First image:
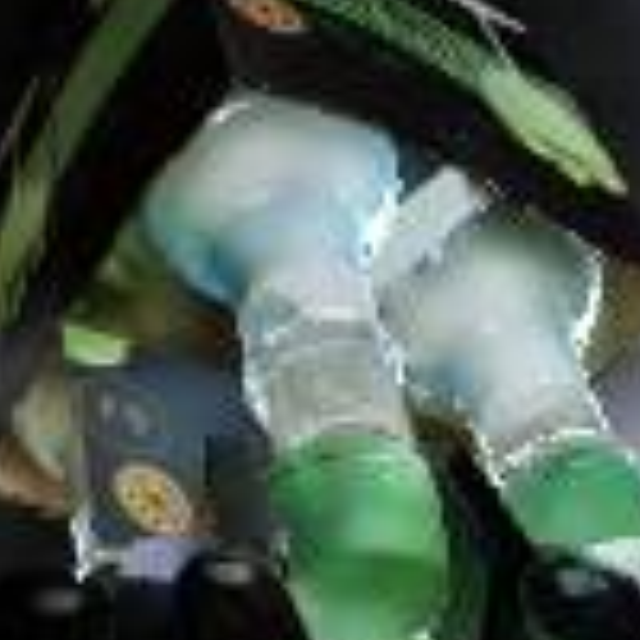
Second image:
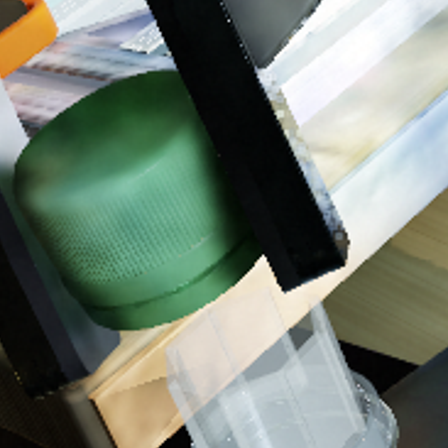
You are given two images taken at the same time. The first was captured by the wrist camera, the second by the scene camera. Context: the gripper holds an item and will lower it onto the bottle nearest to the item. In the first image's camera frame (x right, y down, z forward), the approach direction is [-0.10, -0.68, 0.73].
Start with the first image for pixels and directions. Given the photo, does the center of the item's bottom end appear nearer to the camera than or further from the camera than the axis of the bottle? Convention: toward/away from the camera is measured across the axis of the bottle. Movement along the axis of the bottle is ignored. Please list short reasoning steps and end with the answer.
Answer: The first image: leading end at (341, 491), bottle at (346, 459)
The second image: leading end at (178, 257), bottle at (244, 340)
Let g be the gap along the axis, d the offset away from the first image's camera, and s the offset to the right in the first image
s ≈ -2.0 mm
In the first image it looks 4.1 mm out along the axis: 0.78 g + 0.63 d = 4.1
In the second image it looks 11.8 mm out along the axis: 0.84 g - 0.53 d + 0.1 s = 11.8
Solving: g = 10.3 mm, d = -6.3 mm
So: Nearer

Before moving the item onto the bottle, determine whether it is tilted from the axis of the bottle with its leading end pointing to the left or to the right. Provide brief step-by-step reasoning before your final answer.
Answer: Leading end at (341, 491)
10 mm back along its center line: (349, 551)
If it were straight, that would be at (357, 549)
The difference has a component of 7.6 px to the left
At about 7.51 px/mm, that's 7.6 / 7.51 = 1.0 mm
Its back end leans asin(1.0 / 10) = 6° that way, so its leading end points to the right
So: Right

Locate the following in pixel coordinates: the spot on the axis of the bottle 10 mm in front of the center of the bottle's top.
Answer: (361, 512)

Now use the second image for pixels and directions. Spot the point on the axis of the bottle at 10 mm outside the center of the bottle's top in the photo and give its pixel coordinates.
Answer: (213, 271)

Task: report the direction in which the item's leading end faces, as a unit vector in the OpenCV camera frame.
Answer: [0.43, 0.77, 0.47]

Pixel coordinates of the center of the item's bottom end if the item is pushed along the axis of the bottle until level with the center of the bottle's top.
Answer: (209, 327)

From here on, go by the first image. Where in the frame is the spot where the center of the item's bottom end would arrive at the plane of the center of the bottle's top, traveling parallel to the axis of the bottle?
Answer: (326, 437)

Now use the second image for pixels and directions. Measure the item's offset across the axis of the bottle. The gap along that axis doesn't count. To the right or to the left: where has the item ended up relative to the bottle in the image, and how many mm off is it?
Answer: To the left, 3.0 mm
